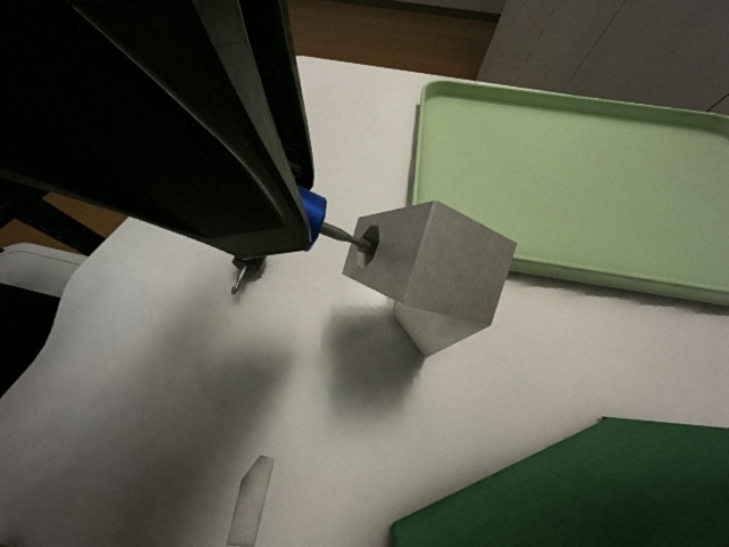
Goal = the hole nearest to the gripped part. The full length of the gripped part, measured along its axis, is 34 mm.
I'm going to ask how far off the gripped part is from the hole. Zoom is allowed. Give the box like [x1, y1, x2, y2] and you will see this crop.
[260, 170, 400, 310]
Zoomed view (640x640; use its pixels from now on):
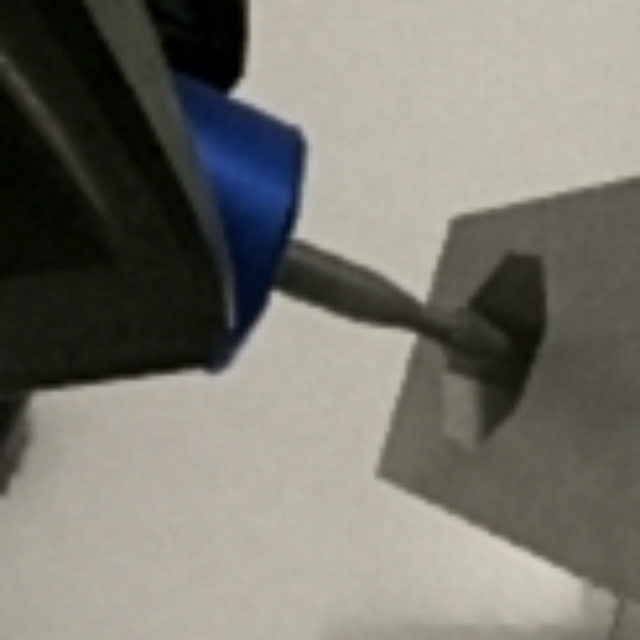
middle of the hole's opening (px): (491, 350)
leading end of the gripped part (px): (502, 350)
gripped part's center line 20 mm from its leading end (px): (255, 253)
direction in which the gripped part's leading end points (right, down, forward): [0.86, 0.28, 0.43]
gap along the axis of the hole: 0.9 mm
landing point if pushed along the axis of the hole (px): (512, 354)
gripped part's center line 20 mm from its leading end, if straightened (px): (252, 263)
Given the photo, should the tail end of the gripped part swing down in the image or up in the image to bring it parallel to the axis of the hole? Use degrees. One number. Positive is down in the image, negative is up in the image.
2
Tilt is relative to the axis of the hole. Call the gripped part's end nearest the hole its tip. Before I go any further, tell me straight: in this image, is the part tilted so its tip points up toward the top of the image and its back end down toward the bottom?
No
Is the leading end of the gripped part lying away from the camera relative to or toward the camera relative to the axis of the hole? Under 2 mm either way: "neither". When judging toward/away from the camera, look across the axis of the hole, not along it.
toward
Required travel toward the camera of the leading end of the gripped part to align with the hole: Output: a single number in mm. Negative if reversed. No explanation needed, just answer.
-4.1
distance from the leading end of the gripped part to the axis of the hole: 4.1 mm
